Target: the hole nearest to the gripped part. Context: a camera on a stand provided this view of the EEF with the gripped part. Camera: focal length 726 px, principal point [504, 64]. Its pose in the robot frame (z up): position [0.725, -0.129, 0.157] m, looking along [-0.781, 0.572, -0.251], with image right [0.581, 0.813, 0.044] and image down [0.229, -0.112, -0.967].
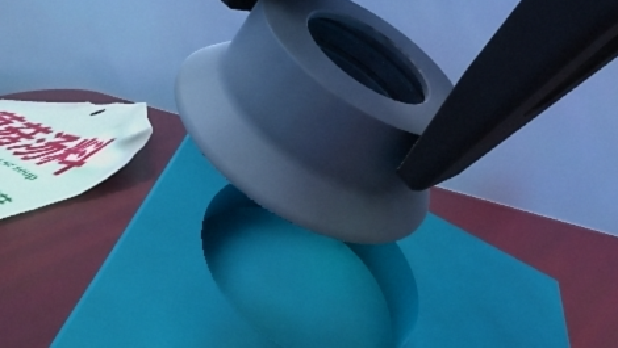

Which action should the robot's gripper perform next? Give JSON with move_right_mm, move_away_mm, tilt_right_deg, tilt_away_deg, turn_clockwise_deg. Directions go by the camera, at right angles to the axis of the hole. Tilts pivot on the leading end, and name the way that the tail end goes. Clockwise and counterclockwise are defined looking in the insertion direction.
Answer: {"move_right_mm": 11.8, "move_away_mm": 15.8, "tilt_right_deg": -1, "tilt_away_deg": -2, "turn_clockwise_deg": 0}
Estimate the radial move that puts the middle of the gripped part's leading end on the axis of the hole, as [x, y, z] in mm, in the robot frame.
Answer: [-5.5, 18.1, -5.7]
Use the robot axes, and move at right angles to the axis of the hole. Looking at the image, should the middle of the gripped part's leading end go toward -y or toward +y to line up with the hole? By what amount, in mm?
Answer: +y, 18.1 mm
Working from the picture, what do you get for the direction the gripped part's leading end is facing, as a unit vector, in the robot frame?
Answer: [-0.38, -0.42, -0.82]
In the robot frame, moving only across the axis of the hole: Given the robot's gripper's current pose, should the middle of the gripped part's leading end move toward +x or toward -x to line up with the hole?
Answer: -x
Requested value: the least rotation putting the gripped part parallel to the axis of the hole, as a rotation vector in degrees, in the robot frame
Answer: [2, 1, -1]
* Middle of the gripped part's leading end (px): [310, 139]
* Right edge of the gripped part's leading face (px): [422, 219]
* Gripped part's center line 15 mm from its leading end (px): [370, 56]
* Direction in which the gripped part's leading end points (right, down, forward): [-0.60, 0.75, 0.27]
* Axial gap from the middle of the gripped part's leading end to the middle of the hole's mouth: 28.1 mm
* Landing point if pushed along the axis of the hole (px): [215, 274]
